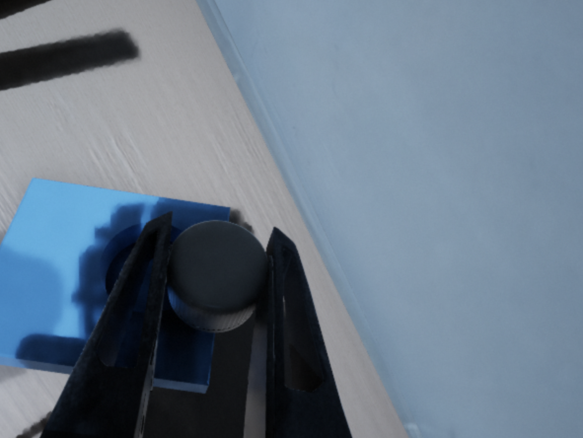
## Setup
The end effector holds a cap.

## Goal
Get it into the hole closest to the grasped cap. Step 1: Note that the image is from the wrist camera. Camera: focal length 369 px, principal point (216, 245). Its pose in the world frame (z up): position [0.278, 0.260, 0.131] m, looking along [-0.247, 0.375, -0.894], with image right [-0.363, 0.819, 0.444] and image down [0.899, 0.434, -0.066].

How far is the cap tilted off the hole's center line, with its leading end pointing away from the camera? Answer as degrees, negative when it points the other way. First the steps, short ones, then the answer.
If it were straight, the cap would be seen about 23° from end-on
It's seen about 22° from end-on
Its tail end leans 23 - 22 = 1° toward the camera, so its leading end points away from the camera
Final answer: 1

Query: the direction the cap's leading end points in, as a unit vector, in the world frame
[0.24, 0.47, -0.85]

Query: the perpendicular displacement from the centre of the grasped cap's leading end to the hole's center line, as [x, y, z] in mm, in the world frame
[-0.6, -20.0, -11.1]

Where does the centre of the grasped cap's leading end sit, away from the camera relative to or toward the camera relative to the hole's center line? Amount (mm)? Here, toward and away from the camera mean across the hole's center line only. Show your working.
Leading end at (213, 287), hole at (151, 264)
Gap along the axis ≈ 2.2 mm
Pushed straight in, it lands at (213, 290)
Its miss has a component of 24.9 px toward the camera
Scale that way ≈ 2.72 px/mm
Offset = 24.9 / 2.72 = 9.2 mm
Final answer: Toward, 9.2 mm

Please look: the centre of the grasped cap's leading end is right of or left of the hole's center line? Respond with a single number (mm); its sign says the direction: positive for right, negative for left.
20.9

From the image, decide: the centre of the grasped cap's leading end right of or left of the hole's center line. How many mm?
Right, 20.9 mm

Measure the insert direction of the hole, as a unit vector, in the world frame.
[0.26, 0.46, -0.85]
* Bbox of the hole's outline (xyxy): [99, 222, 201, 312]
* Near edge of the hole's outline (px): (147, 312)
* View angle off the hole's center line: 27°
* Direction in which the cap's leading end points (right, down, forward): [-0.08, 0.48, 0.88]
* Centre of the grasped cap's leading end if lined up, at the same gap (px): (150, 261)
